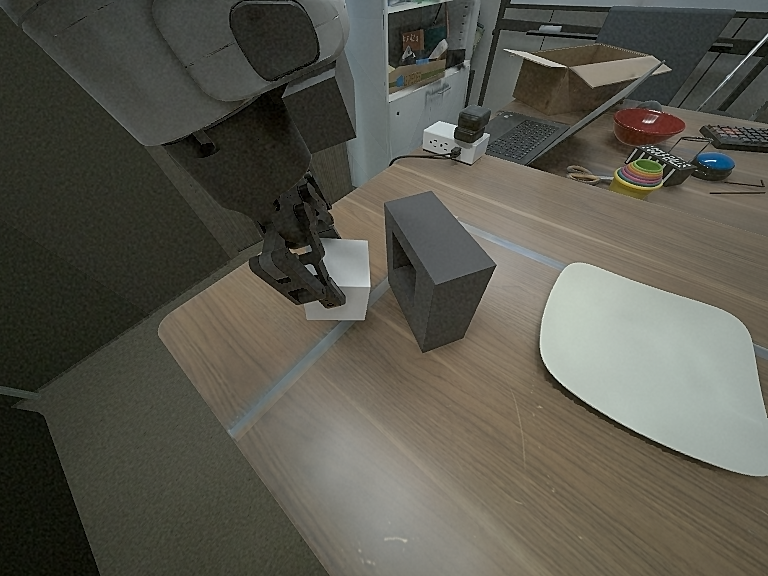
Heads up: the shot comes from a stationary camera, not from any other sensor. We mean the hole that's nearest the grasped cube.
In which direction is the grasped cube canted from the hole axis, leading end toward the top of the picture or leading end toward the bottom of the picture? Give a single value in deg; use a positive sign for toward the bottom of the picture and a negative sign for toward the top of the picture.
+18.8
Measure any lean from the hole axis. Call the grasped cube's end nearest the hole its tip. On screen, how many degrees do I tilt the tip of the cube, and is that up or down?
18.8°, up
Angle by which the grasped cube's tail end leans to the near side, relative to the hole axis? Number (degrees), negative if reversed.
-0.5
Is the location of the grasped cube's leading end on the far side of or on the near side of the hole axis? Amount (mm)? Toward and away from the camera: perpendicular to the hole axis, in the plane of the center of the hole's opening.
Unclear from this view: probably between 3.0 mm to the near side and 15.0 mm to the far side. I'd look again from closer, or from another side.
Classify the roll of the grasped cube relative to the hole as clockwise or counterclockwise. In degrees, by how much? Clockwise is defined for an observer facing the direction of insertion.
2.6° clockwise
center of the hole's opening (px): [402, 270]
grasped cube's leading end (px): [366, 281]
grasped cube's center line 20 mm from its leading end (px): [348, 280]
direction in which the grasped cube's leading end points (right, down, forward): [0.99, 0.03, 0.17]
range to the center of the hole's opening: 29.1 cm
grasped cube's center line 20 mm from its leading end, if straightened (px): [349, 286]
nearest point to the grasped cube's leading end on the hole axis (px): [366, 281]
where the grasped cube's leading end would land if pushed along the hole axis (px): [401, 270]
